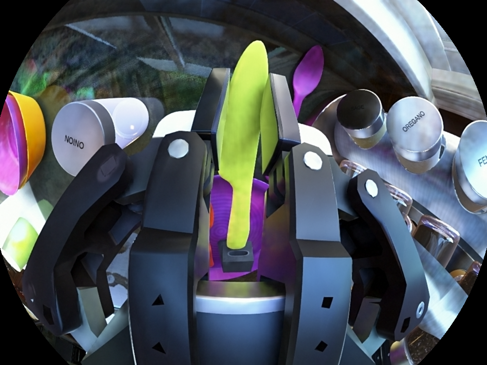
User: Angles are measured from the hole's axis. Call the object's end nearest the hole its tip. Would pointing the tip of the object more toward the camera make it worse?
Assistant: No
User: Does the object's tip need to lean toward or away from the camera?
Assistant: It needs to lean toward the camera.
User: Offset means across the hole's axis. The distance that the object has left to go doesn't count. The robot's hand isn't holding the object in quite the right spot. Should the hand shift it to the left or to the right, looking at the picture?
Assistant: It should shift it to the right.
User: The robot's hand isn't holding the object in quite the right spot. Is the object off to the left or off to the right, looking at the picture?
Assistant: It's off to the left.
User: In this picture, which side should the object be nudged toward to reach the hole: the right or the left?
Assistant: It should be nudged toward the right.
